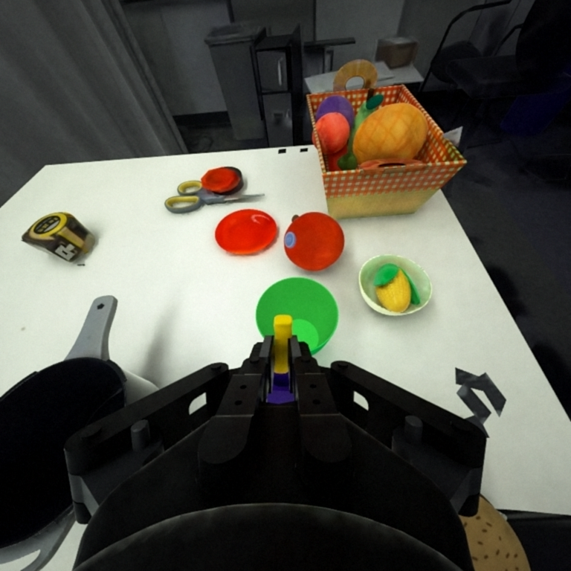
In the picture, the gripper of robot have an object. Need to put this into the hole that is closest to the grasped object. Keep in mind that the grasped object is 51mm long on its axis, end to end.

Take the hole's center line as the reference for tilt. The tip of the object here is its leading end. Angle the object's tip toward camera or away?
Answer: toward
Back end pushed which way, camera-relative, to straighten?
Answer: Away from the camera.
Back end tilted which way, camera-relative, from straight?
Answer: Toward the camera.
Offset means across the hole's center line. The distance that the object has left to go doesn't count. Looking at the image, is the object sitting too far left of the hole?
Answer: Yes
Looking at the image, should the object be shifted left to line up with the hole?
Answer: No
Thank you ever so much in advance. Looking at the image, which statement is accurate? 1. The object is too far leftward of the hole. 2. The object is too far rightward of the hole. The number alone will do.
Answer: 1
